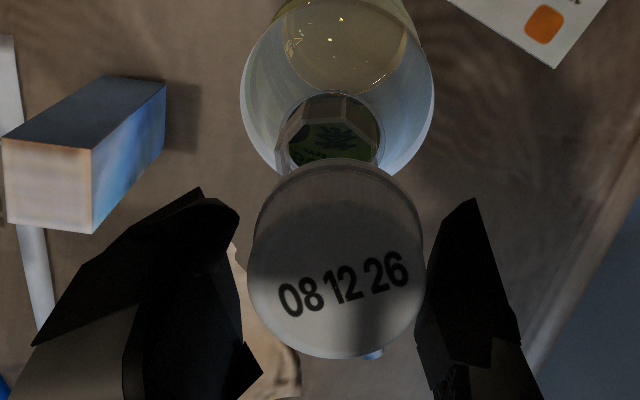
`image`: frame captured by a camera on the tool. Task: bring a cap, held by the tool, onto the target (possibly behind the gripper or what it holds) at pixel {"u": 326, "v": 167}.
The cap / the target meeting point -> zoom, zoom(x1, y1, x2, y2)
zoom(200, 50, 490, 340)
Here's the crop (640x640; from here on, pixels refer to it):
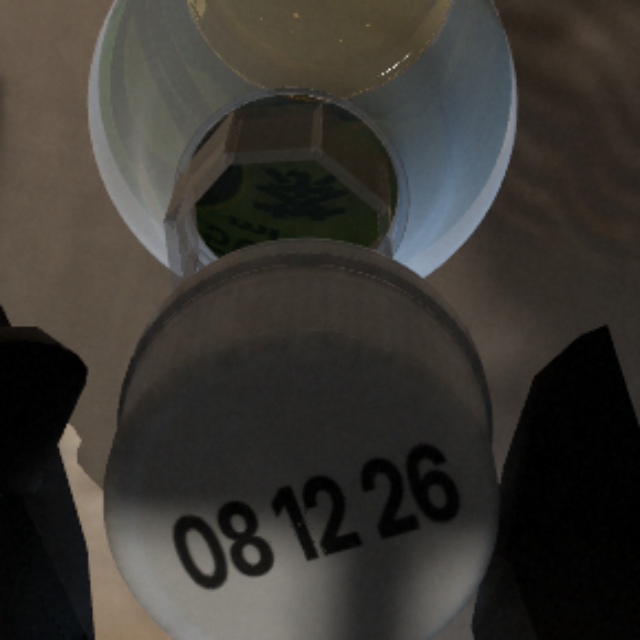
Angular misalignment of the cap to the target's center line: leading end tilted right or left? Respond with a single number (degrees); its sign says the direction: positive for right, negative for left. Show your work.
Leading end at (305, 405)
20 mm back along its center line: (300, 516)
If it were straight, that would be at (298, 529)
The difference has a component of 0.1 px right
At about 13.17 px/mm, that's 0.1 / 13.17 = 0.0 mm
Its tail end leans asin(0.0 / 20) = 0° that way
Final answer: 0
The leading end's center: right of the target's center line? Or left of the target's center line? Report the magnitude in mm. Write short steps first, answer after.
Leading end at (305, 405), target at (279, 258)
Gap along the axis ≈ 32.8 mm
Pushed straight on, it lands at (314, 265)
Its miss has a component of 35.0 px right
Scale that way ≈ 9.03 px/mm
Offset = 35.0 / 9.03 = 3.9 mm
Final answer: right, 3.9 mm
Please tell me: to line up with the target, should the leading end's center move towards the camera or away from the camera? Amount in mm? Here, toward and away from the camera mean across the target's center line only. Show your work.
Leading end at (305, 405), target at (279, 258)
Gap along the axis ≈ 32.8 mm
Pushed straight on, it lands at (314, 265)
Its miss has a component of 3.8 px away from the camera
Scale that way ≈ 8.36 px/mm
Offset = 3.8 / 8.36 = 0.5 mm
Final answer: towards, 0.5 mm
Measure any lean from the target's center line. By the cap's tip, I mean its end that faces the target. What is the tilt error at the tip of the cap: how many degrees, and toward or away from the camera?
3° away from the camera
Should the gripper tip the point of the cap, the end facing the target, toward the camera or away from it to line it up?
Toward the camera
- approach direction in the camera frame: [0.05, -0.42, 0.90]
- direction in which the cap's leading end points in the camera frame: [0.05, -0.37, 0.93]
